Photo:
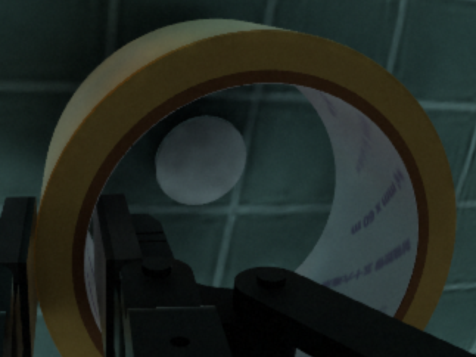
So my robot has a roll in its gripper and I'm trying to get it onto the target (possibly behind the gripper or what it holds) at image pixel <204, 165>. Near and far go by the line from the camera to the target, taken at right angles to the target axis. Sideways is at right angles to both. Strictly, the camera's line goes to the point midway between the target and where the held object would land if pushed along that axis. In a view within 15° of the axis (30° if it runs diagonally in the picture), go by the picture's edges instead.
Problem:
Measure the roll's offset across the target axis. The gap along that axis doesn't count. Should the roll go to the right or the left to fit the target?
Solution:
It should go to the right.
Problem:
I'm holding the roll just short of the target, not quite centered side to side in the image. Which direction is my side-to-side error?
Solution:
Leftward.
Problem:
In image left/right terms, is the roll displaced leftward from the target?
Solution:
Yes
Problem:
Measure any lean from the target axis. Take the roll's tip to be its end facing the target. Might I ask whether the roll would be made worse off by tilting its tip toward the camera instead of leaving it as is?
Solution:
No
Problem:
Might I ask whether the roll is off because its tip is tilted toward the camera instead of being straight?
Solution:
No
